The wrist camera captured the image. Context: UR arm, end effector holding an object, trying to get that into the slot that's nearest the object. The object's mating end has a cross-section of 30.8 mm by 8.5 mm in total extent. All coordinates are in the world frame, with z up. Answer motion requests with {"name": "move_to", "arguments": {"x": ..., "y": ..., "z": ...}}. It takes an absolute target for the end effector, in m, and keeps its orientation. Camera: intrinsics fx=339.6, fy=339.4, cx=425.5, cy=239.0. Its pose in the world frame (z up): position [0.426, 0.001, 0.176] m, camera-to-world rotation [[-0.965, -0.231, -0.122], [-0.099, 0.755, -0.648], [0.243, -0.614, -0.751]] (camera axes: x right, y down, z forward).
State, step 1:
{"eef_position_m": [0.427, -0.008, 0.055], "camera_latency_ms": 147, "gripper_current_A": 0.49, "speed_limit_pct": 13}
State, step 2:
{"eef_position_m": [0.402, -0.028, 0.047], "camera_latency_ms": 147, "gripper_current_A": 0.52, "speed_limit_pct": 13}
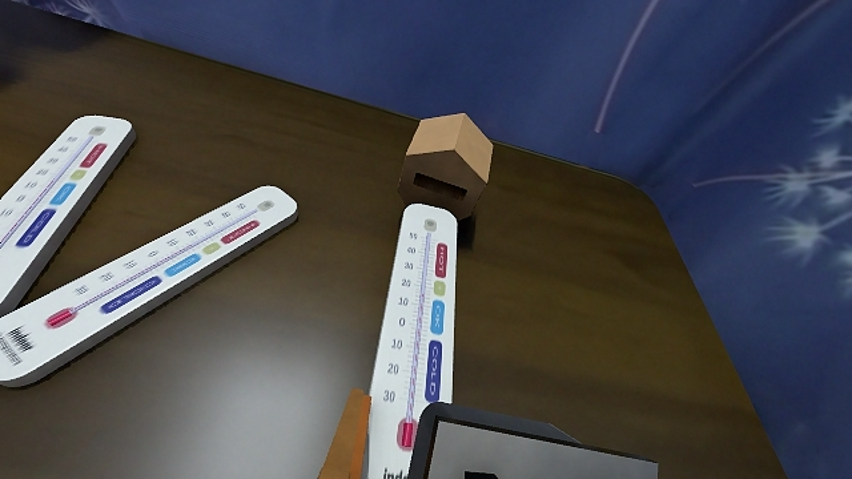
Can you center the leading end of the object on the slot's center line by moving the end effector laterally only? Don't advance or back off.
{"name": "move_to", "arguments": {"x": 0.401, "y": -0.028, "z": 0.055}}

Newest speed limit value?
13%
